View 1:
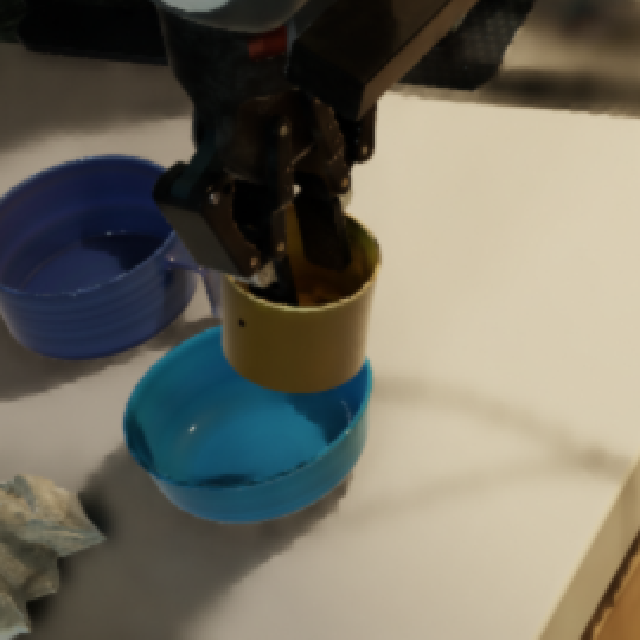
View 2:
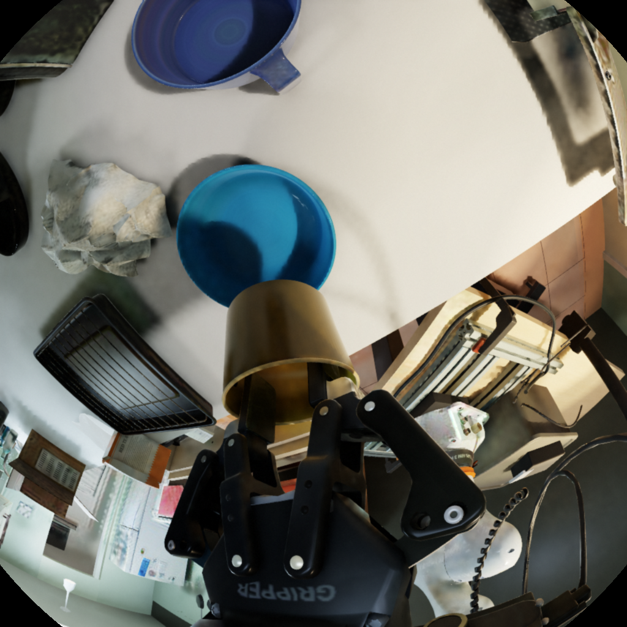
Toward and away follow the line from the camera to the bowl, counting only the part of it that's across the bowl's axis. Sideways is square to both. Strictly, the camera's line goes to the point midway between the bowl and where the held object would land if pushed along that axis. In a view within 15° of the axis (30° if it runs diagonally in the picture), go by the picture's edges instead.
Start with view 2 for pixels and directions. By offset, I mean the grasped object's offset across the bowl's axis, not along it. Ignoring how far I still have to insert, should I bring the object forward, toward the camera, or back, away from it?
I should bring it forward.
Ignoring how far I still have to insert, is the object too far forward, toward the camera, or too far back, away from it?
It's too far back.
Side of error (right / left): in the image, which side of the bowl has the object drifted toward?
Right
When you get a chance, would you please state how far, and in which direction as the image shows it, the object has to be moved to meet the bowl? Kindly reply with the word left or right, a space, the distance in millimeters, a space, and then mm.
left 31.2 mm
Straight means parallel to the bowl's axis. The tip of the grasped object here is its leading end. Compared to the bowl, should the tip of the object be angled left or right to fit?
Right.
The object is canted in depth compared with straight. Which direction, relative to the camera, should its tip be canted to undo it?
Away from the camera
